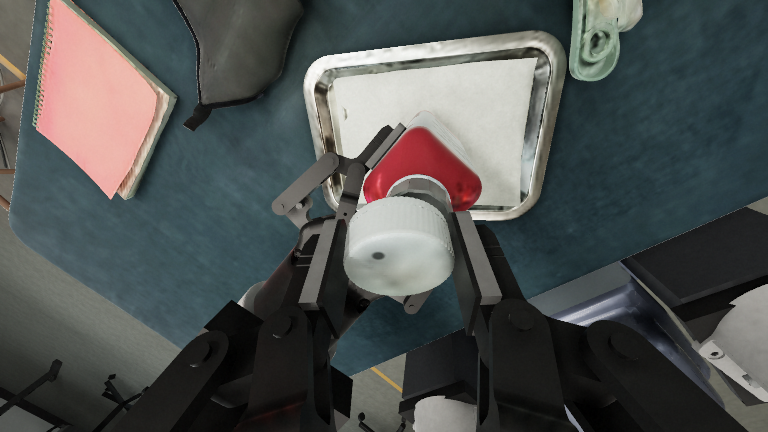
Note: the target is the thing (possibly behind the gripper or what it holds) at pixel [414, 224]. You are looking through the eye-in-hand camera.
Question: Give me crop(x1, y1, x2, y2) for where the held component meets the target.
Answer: crop(310, 140, 480, 310)
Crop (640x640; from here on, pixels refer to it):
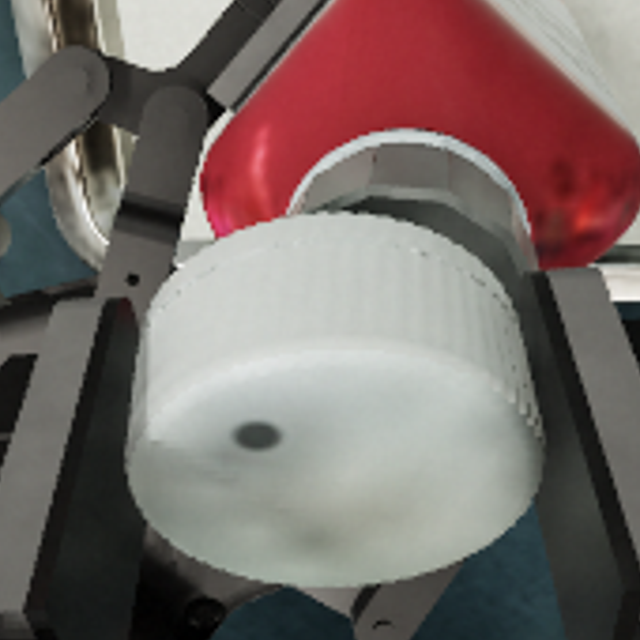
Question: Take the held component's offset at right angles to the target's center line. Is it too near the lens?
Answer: Yes
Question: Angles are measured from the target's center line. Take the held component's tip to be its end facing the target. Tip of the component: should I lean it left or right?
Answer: Right.
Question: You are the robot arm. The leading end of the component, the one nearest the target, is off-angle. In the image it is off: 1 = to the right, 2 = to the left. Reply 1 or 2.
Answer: 2
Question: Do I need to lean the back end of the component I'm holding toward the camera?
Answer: Yes.
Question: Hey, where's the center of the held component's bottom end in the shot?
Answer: (328, 352)
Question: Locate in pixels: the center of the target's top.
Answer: (395, 318)
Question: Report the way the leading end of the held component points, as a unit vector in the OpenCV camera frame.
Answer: [0.00, -0.70, 0.72]
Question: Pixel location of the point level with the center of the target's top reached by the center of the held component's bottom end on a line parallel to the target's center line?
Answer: (342, 294)
